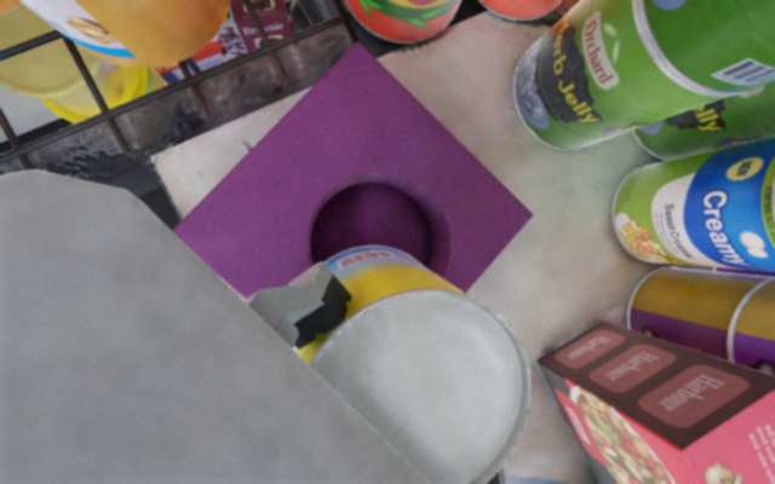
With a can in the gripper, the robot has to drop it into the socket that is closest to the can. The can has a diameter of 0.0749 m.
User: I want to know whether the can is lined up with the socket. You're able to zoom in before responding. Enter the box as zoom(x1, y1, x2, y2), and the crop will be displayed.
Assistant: zoom(170, 64, 590, 484)
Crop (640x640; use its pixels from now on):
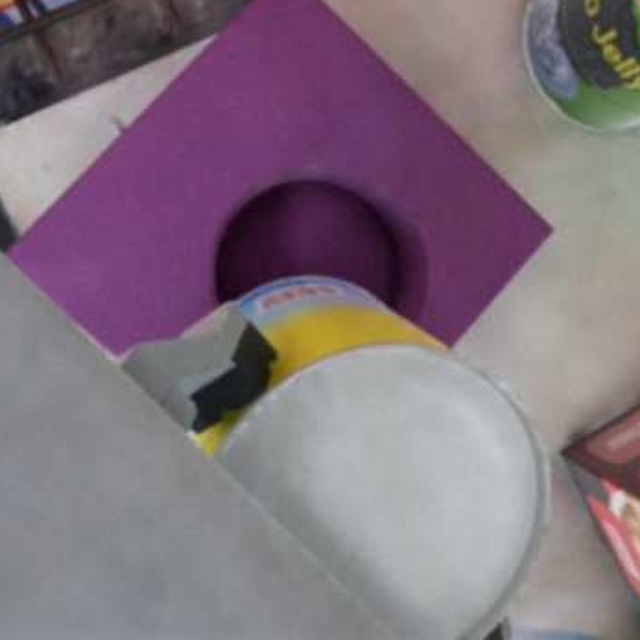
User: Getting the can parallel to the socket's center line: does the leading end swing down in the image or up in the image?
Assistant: down
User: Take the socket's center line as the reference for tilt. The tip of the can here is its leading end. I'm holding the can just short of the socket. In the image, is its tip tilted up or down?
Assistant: Up
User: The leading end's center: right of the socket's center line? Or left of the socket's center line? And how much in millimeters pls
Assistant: left, 6.7 mm
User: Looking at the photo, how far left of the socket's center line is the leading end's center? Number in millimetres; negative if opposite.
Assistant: 6.7
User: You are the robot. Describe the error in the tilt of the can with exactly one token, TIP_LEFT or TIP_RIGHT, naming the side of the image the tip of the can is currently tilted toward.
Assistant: TIP_LEFT
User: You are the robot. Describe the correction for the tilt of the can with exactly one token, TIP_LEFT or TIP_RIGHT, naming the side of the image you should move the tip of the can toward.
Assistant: TIP_RIGHT
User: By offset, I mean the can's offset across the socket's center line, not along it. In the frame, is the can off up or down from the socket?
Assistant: down
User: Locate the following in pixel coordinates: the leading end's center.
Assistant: (305, 390)
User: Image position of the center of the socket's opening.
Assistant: (321, 275)
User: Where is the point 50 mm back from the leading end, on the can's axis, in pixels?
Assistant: (346, 461)
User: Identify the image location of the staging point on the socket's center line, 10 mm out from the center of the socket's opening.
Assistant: (324, 275)
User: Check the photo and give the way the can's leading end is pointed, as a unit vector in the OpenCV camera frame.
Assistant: [-0.24, -0.16, 0.96]
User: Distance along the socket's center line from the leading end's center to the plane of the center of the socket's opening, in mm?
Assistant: Hard to tell from nearly end-on: probably 2 to 23 mm. A look from the side would settle it.
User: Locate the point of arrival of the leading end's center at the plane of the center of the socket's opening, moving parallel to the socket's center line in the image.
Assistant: (301, 382)
